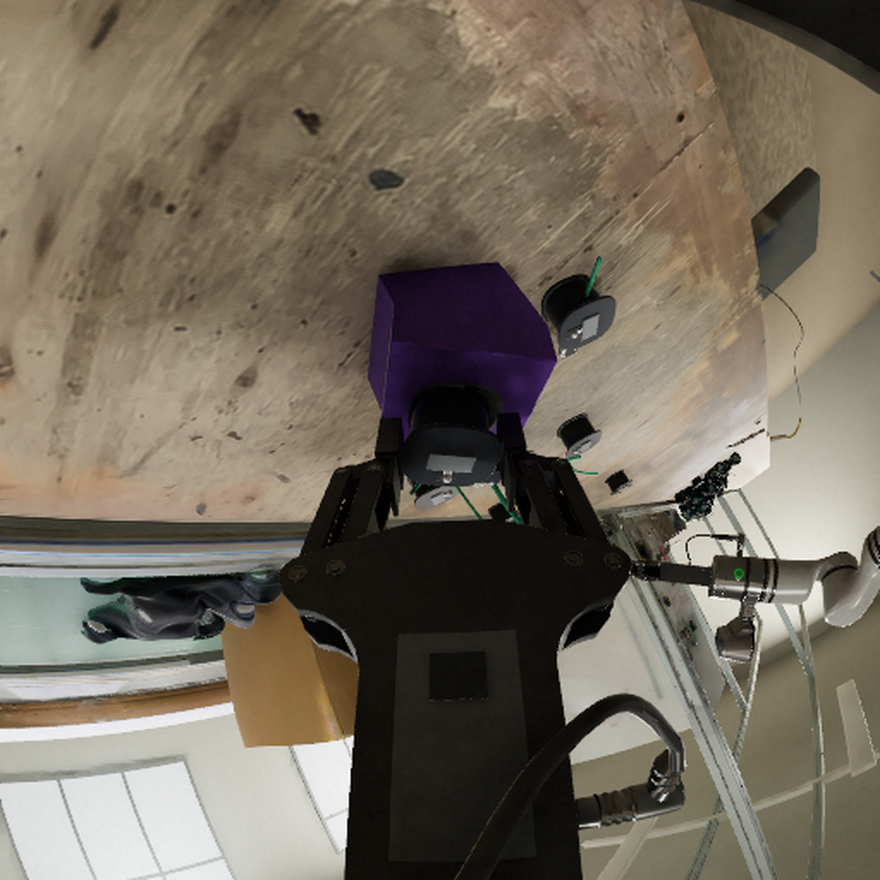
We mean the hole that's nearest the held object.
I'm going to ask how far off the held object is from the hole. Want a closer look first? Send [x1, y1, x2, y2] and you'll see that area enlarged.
[370, 350, 580, 560]
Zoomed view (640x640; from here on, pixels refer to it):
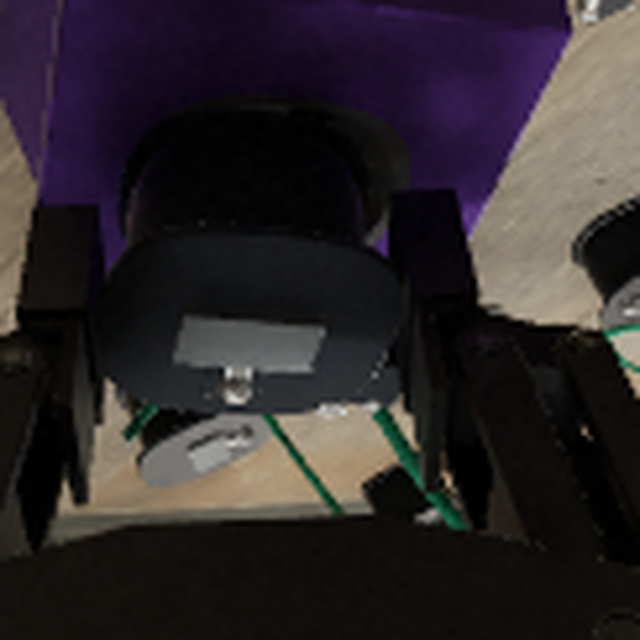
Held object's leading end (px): (242, 195)
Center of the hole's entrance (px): (267, 191)
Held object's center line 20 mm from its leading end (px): (247, 323)
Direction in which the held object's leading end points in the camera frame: [-0.01, -0.78, 0.63]
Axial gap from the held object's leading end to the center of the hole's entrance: 2.1 mm
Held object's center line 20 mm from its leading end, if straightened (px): (248, 329)
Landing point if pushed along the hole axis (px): (242, 183)
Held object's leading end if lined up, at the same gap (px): (268, 204)
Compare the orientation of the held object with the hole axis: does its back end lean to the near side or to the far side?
Near side
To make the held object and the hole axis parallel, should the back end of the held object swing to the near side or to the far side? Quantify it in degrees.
3.5° to the far side
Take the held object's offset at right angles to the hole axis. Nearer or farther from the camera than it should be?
nearer
